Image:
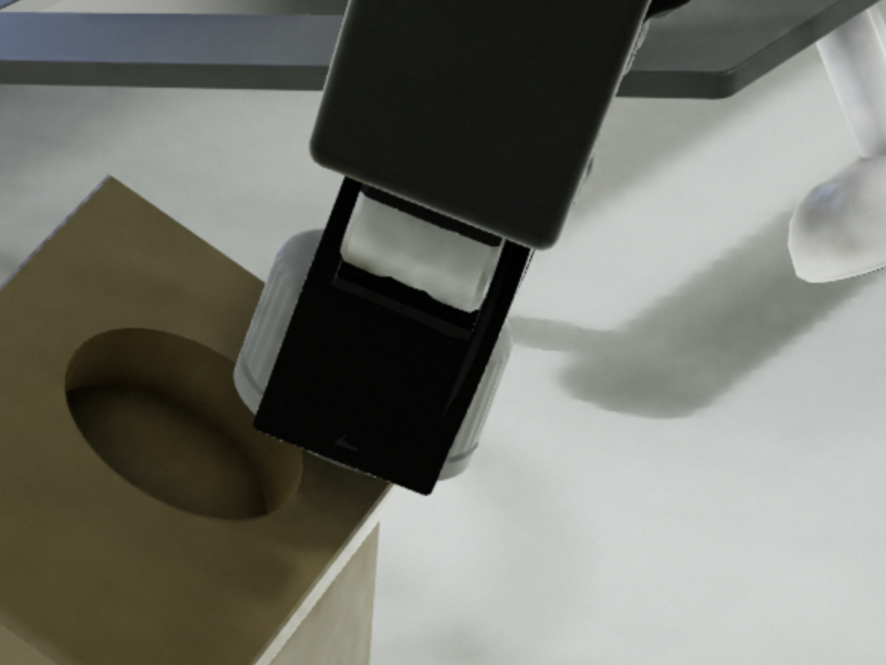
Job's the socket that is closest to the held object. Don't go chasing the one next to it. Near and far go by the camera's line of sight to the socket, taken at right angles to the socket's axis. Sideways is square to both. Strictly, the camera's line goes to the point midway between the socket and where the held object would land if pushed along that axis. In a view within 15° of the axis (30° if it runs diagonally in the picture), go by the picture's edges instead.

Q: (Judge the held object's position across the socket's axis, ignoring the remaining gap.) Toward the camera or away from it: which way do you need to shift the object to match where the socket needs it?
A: Toward
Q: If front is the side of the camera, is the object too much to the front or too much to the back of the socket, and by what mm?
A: Too much to the back, 7 mm.
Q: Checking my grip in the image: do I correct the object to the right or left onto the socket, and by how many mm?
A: Left, 16 mm
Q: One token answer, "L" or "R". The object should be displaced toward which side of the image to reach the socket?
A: L
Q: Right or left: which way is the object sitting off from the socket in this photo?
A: right
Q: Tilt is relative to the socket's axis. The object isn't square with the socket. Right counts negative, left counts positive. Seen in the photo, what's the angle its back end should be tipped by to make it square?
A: -10°
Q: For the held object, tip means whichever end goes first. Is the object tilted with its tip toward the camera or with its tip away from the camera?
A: It's tilted 12° with its tip toward the camera.
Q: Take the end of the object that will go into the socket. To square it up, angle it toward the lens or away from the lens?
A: Away from the lens
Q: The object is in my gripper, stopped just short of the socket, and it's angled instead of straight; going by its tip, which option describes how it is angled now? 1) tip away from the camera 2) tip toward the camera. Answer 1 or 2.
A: 2
